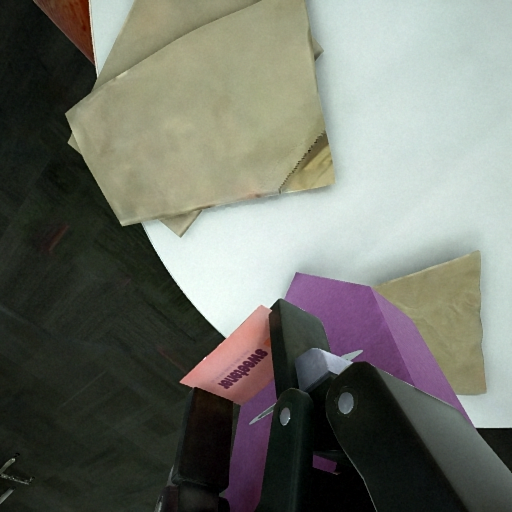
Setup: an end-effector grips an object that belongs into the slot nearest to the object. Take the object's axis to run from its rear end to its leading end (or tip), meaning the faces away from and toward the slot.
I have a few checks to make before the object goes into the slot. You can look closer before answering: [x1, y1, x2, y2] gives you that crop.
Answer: [130, 222, 420, 512]
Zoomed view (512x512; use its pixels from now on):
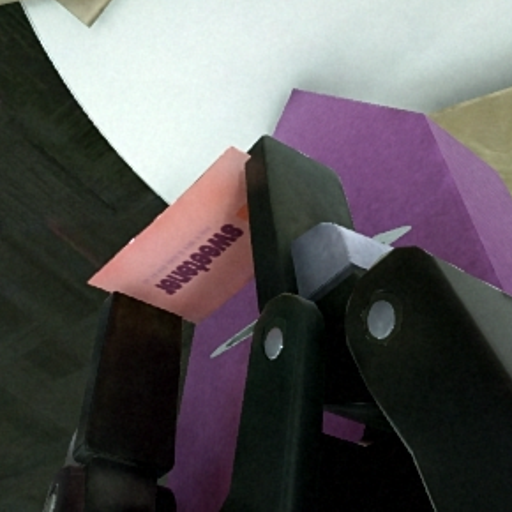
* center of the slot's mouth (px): (296, 300)
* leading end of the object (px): (262, 271)
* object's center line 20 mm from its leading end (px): (197, 243)
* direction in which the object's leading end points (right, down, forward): [0.82, 0.48, 0.31]
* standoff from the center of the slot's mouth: 15.0 mm
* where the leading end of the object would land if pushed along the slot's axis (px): (306, 300)
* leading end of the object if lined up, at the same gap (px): (253, 272)
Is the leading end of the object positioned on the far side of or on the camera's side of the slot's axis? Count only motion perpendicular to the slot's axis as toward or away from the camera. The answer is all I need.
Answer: camera's side
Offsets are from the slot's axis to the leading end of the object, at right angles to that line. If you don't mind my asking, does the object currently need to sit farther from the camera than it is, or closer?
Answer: farther
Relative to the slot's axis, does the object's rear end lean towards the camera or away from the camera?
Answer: towards
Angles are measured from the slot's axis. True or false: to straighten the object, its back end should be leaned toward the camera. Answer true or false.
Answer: false
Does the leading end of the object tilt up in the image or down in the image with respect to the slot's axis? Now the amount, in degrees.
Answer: 8° up
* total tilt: 9°
